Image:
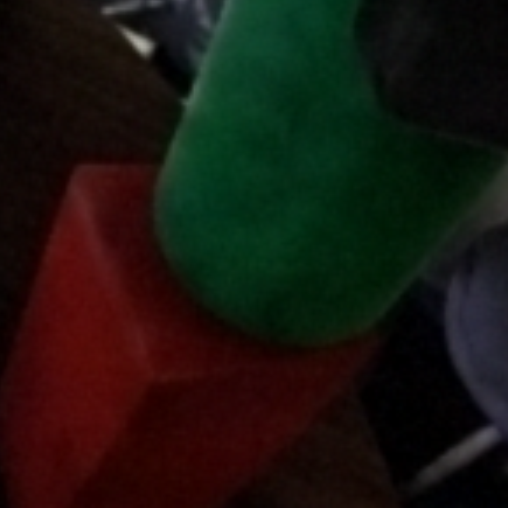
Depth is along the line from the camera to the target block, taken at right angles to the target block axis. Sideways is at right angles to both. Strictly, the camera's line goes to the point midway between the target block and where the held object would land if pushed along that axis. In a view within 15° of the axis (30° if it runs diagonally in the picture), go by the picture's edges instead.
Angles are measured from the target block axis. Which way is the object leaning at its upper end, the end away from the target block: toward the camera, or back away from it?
Toward the camera
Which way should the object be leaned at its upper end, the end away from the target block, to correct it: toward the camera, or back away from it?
Back away from it
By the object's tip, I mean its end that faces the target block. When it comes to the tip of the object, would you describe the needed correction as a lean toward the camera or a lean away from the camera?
Toward
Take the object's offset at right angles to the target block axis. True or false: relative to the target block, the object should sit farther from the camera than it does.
False
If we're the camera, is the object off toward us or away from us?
away from us
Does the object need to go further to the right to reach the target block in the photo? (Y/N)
N
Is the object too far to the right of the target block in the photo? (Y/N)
Y
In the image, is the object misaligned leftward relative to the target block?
No
